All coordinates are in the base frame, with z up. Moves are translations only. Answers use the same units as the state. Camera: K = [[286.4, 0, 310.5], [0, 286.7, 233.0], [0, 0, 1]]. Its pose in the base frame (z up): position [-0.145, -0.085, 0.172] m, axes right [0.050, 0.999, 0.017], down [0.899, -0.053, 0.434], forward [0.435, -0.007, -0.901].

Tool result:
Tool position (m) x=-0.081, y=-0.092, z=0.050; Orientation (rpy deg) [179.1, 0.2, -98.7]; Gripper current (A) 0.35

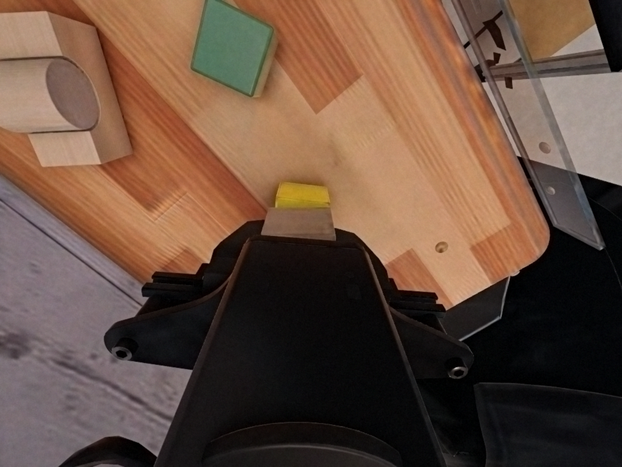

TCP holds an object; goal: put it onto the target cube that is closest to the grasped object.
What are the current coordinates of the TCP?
x=-0.081, y=-0.092, z=0.050
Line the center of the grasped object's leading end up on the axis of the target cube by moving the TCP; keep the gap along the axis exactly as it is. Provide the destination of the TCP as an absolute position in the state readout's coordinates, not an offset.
x=-0.081, y=-0.092, z=0.050
